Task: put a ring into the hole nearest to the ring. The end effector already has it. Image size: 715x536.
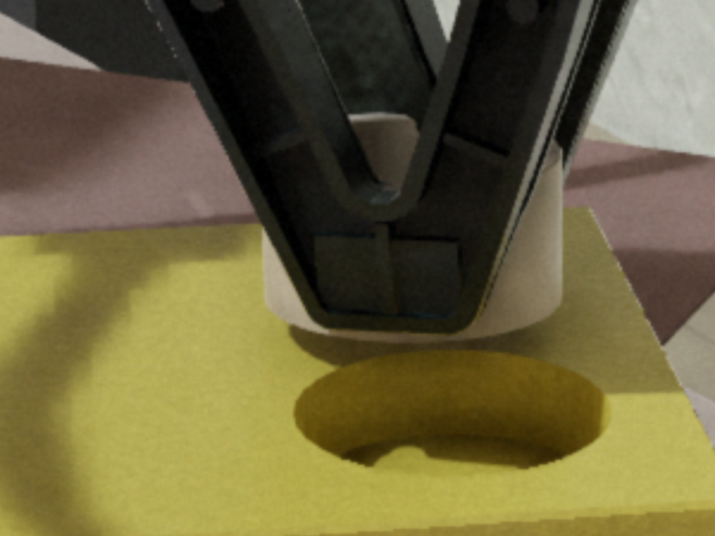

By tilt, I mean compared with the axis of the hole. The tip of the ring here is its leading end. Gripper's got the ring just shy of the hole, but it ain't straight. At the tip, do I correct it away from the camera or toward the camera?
Away

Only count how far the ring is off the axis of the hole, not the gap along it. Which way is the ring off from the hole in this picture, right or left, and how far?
Left, 3 mm

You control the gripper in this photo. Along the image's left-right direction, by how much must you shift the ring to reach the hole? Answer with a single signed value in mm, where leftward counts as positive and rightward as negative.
-3 mm

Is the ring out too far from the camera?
Yes

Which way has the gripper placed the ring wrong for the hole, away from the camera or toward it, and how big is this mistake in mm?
Away from the camera, 18 mm.

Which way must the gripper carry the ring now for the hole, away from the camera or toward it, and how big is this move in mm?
Toward the camera, 18 mm.
